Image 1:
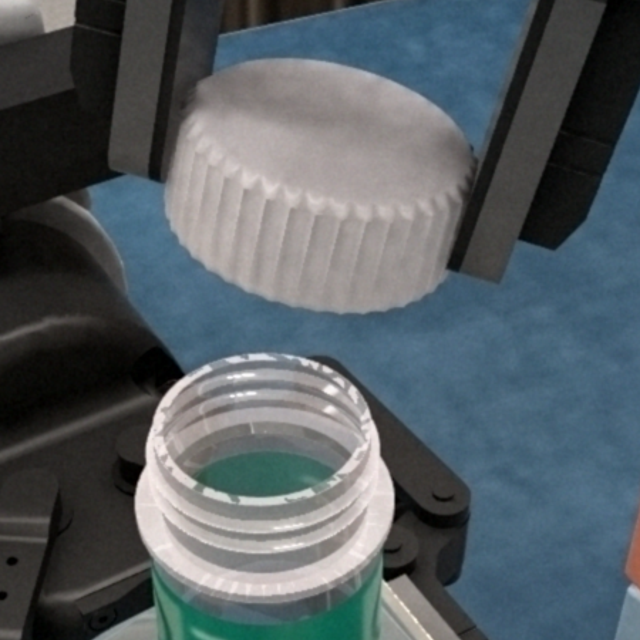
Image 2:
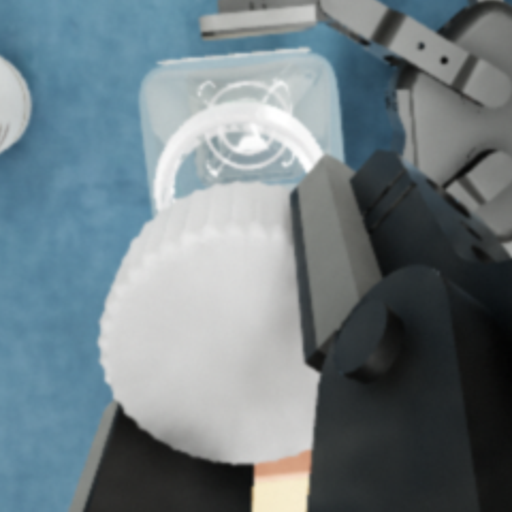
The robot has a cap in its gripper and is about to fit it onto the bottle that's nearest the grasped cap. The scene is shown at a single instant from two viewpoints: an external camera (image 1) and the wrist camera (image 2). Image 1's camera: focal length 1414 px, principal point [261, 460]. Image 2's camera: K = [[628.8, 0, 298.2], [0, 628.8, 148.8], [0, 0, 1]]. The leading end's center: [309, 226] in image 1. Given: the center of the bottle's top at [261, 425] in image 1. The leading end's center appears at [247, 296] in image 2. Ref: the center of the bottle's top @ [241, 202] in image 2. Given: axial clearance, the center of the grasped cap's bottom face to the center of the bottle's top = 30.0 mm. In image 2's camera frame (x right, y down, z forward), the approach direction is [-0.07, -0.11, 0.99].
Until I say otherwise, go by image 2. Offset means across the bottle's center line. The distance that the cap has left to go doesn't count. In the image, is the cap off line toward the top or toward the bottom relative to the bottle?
Toward the bottom

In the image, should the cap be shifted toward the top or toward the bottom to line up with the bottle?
Toward the top

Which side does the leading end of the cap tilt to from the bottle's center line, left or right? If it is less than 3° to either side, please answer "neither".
neither

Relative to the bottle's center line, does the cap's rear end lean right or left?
left

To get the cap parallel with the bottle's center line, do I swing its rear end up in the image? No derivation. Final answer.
yes

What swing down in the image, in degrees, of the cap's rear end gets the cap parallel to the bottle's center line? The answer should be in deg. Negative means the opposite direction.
-12
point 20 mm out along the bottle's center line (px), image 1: [258, 312]
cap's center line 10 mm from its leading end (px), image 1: [326, 155]
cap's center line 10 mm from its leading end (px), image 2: [245, 338]
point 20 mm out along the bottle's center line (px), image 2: [239, 227]
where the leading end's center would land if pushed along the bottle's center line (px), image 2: [249, 242]
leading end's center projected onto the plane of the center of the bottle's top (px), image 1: [309, 402]
